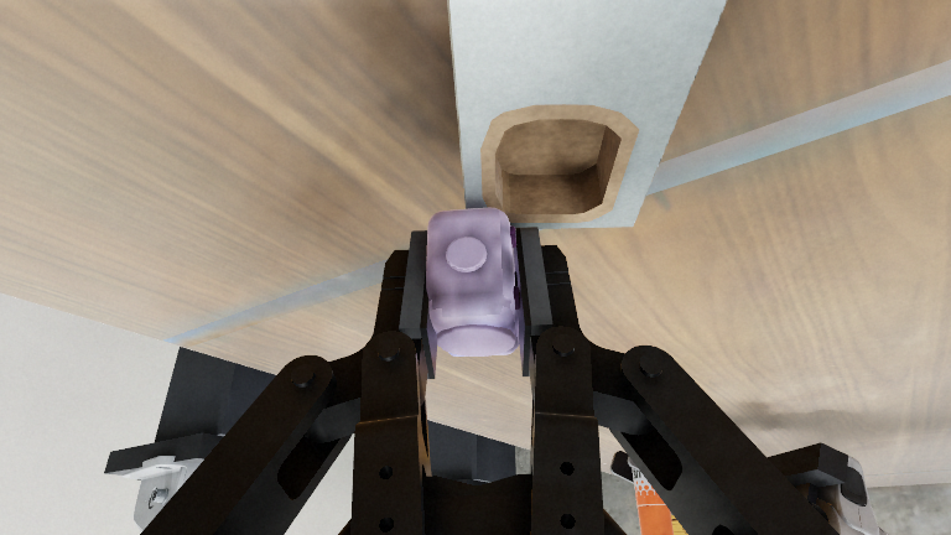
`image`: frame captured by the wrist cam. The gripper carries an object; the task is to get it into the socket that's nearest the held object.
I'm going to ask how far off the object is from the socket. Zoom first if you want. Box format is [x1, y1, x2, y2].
[290, 10, 700, 420]
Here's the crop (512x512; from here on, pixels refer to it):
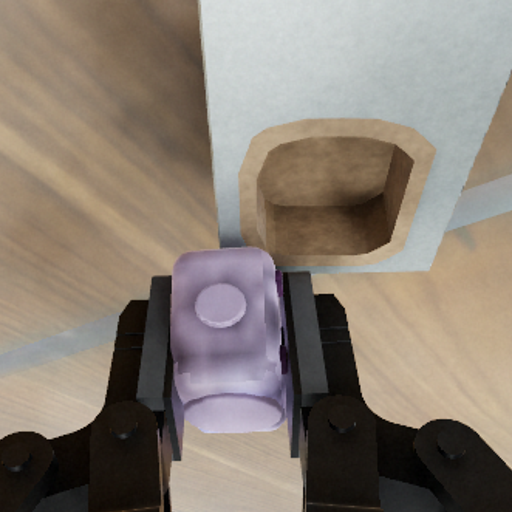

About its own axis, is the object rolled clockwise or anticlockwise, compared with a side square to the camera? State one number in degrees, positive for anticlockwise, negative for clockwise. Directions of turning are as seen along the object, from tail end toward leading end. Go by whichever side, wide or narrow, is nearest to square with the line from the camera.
7

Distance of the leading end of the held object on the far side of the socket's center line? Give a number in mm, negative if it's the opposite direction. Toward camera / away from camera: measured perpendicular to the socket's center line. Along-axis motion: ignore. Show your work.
Leading end at (230, 281), socket at (329, 203)
Gap along the axis ≈ 4.0 mm
Pushed straight in, it lands at (230, 266)
Its miss has a component of 57.2 px further from the camera
Scale that way ≈ 2.61 px/mm
Offset = 57.2 / 2.61 = 21.9 mm
Answer: 21.9

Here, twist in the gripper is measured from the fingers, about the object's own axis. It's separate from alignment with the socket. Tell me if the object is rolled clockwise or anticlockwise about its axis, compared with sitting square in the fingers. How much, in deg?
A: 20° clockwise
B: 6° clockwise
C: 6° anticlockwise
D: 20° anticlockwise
C
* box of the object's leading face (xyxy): [175, 239, 276, 316]
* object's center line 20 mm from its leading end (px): (231, 357)
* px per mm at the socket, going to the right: 4.9
